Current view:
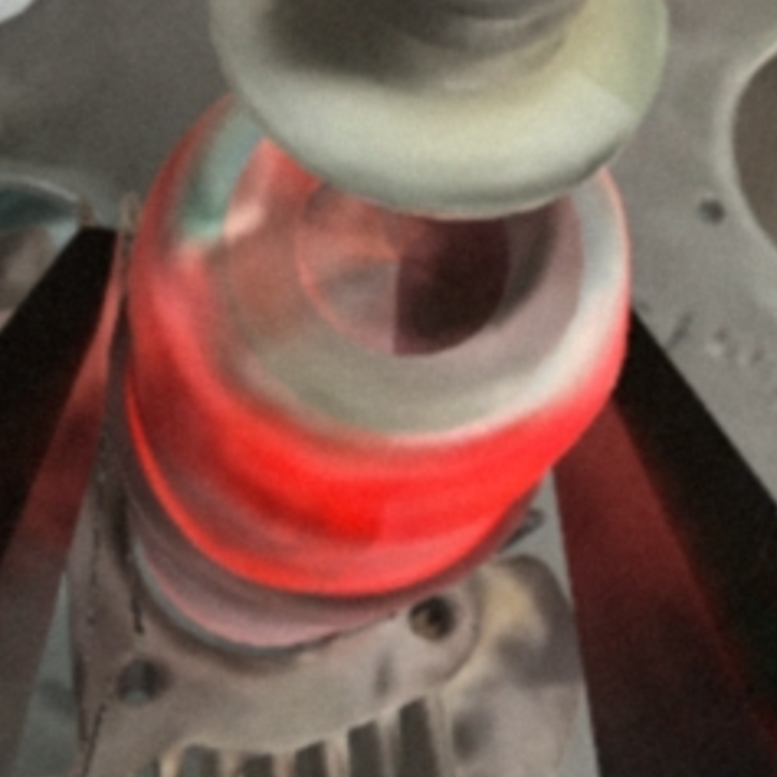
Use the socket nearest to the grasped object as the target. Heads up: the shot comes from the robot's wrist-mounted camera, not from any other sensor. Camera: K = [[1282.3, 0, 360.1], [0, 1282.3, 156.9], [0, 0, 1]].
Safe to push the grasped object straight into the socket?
No. Tilt the grasped object's tail end 4° toward the top of the picture, pivoting on its lower end. Then guide it straight in.
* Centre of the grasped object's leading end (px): [273, 501]
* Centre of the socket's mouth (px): [268, 510]
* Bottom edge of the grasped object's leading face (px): [268, 646]
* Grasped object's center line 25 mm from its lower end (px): [285, 479]
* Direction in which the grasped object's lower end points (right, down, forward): [-0.13, 0.38, 0.92]
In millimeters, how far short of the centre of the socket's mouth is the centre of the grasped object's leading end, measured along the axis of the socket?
Can't tell exactly when looking along the axis: probably 0 to 12 mm. A look from the side would help.
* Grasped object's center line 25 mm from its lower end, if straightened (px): [289, 468]
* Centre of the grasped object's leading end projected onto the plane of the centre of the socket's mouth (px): [269, 509]
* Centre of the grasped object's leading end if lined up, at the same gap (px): [272, 502]
